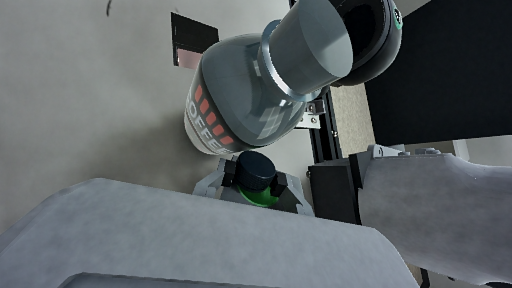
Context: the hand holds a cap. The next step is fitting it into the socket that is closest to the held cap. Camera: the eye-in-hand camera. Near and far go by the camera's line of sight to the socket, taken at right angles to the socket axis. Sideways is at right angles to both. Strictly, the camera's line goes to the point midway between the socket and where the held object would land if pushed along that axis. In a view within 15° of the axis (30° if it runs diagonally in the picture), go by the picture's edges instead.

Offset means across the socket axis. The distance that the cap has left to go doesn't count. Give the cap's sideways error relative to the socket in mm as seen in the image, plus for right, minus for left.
-11.1 mm
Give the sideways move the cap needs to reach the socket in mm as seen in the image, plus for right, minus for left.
+11.1 mm
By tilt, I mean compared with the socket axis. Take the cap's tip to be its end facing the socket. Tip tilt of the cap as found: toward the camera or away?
As found, the tip is tilted 4° toward the camera.
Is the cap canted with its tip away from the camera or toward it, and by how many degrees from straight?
Tip toward the camera, 4°
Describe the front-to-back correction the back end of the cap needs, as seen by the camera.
Leaning toward the camera
